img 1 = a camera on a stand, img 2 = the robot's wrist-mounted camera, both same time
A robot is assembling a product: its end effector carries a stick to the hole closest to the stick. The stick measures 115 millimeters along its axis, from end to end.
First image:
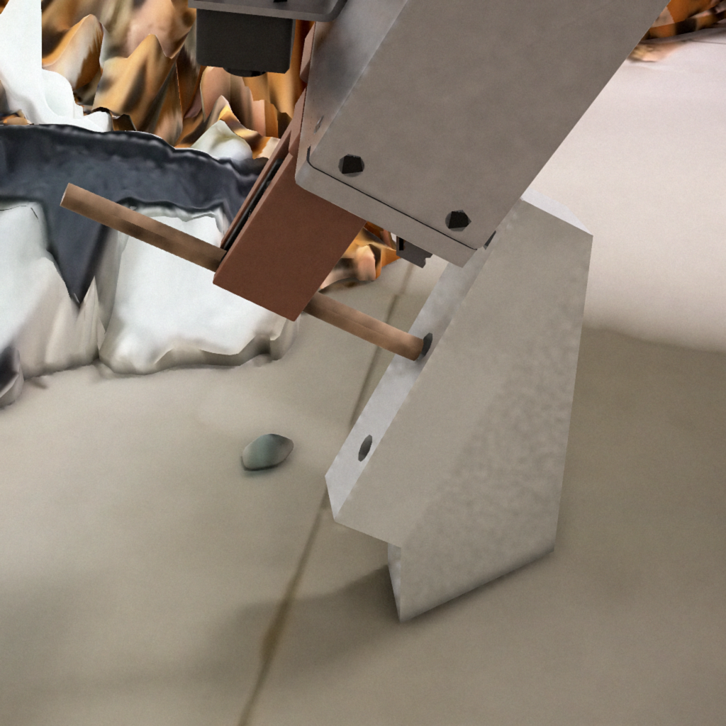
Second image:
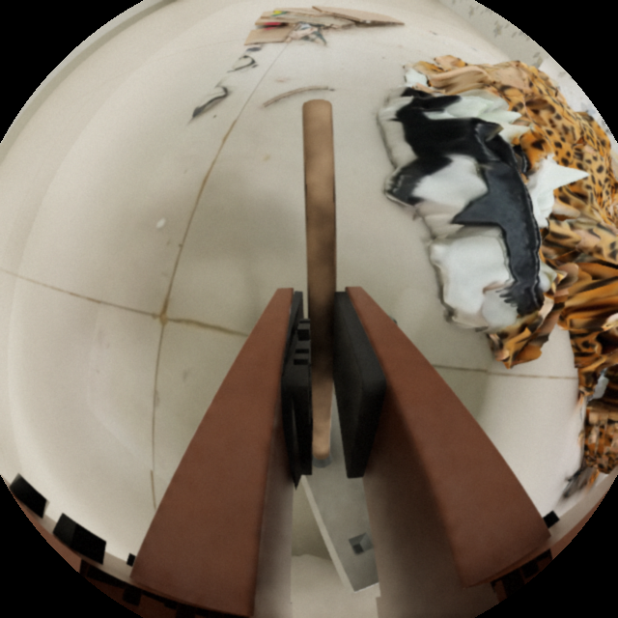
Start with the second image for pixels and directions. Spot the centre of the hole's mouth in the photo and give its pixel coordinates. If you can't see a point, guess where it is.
(321, 458)
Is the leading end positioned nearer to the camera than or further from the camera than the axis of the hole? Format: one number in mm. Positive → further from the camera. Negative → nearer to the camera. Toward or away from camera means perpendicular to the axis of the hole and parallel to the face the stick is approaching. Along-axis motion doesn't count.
3
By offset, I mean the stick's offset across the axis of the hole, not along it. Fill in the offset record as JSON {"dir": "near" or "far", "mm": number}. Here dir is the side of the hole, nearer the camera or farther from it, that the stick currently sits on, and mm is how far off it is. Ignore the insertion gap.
{"dir": "far", "mm": 3}
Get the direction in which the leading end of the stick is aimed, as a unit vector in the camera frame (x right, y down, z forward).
[0.03, 0.93, 0.36]
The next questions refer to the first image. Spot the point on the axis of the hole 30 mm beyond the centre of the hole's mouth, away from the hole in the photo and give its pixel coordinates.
(339, 307)
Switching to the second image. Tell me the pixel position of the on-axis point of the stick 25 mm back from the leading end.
(321, 410)
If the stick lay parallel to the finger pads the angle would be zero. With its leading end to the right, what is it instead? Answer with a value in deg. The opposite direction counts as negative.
0
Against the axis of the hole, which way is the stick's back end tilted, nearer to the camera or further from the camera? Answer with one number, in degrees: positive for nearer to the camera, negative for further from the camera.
-1
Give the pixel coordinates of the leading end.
(321, 452)
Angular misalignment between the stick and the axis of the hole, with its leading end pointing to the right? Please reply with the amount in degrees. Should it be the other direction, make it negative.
-1
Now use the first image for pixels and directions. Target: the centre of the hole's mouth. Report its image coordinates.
(424, 346)
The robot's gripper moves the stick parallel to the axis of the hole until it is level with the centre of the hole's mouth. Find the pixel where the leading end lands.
(420, 351)
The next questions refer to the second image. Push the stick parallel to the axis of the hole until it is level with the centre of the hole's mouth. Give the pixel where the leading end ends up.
(321, 453)
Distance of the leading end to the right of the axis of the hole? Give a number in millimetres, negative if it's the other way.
0
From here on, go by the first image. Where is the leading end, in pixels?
(417, 350)
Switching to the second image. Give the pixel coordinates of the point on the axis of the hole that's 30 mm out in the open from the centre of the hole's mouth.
(320, 409)
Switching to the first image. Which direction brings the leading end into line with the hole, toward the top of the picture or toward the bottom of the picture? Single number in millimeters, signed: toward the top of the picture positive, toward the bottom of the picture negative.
2
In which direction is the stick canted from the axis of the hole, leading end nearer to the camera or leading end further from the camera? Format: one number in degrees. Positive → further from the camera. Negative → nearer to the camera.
-1
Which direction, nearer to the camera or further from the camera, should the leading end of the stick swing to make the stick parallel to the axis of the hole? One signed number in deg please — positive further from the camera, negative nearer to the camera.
1
